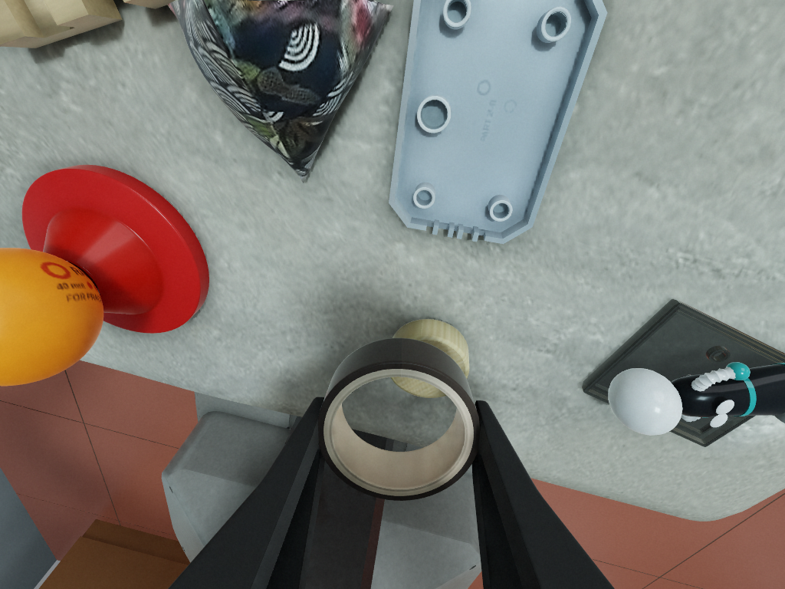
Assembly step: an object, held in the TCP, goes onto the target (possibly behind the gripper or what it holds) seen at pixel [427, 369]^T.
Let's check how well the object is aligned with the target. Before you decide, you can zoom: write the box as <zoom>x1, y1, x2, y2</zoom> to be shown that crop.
<zoom>270, 320, 530, 580</zoom>
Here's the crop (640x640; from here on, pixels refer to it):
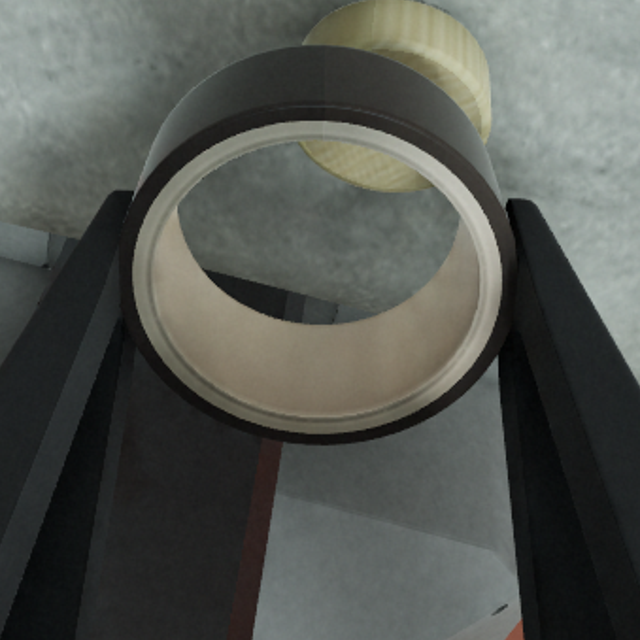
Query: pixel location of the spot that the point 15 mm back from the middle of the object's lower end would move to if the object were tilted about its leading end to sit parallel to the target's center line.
x=303, y=298
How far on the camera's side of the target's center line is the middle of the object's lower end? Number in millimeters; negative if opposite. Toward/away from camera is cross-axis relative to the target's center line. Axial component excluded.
+1.9
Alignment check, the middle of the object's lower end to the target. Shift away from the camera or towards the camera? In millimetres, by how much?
away, 1.9 mm
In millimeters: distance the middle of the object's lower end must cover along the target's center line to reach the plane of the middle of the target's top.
20.4 mm
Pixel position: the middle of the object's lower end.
x=318, y=205
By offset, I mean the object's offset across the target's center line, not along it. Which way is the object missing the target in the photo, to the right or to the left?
It's missing it to the left.
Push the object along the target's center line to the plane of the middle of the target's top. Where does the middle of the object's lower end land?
x=334, y=106
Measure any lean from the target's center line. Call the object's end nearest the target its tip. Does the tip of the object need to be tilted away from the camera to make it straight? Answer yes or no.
no
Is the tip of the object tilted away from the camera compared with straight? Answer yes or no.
yes
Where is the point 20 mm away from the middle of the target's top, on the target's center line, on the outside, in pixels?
x=379, y=221
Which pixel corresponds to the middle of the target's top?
x=387, y=122
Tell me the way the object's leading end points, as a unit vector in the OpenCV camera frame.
[0.03, -0.29, 0.96]
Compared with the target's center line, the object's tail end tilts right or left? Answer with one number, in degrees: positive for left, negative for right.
-5
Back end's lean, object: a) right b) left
a
